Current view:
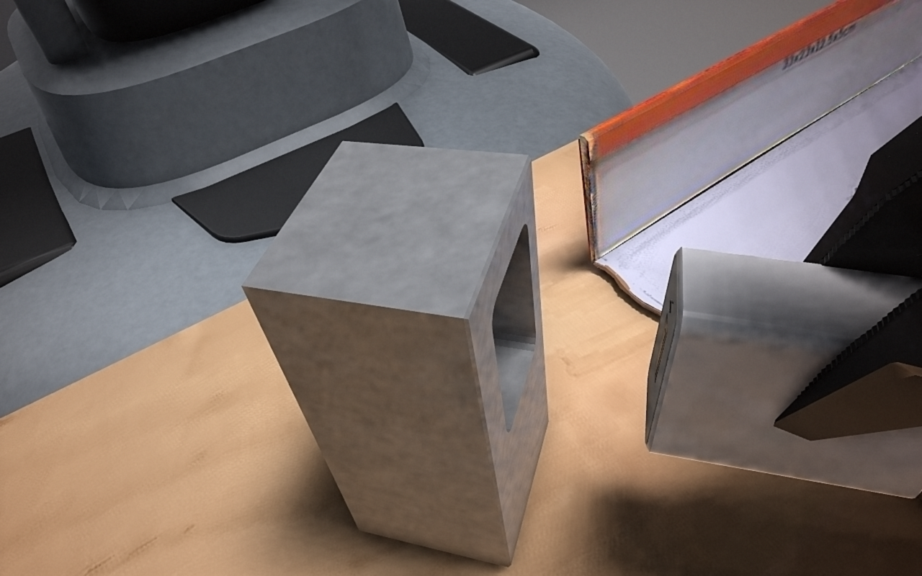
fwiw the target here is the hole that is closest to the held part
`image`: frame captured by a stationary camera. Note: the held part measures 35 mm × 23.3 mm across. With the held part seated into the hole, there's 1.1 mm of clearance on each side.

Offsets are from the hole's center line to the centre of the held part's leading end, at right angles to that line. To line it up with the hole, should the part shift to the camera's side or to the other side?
the camera's side
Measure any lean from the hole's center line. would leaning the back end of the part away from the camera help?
no
